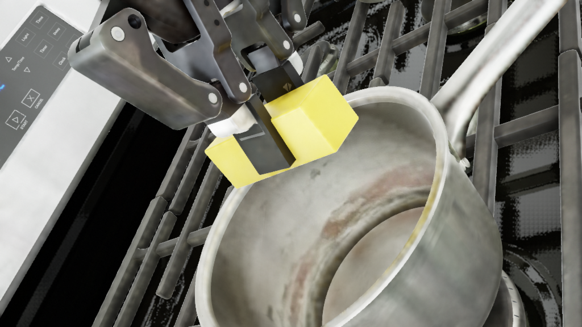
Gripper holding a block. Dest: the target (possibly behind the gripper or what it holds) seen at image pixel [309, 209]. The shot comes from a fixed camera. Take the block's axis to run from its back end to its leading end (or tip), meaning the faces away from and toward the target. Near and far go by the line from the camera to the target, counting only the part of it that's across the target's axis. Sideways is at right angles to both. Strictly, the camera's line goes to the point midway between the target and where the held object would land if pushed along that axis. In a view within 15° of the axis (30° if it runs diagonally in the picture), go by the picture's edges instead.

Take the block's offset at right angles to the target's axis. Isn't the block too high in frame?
Yes

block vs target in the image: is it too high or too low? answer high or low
high

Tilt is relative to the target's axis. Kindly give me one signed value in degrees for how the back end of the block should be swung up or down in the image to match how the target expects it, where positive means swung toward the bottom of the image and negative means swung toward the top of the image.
+9°

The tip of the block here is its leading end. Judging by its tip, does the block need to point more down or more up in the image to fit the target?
up

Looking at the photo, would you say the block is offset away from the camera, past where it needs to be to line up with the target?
Yes

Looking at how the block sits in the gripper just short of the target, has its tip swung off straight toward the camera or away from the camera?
Its tip has swung 10° toward the camera.

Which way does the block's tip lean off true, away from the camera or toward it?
Toward

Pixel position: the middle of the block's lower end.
(294,156)

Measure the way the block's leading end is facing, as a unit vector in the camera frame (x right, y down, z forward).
[0.60, 0.74, 0.29]

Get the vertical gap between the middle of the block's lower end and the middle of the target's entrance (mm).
13.1

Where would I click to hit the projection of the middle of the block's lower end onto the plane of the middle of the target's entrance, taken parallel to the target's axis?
(311,171)

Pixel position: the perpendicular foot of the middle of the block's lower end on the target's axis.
(291,194)
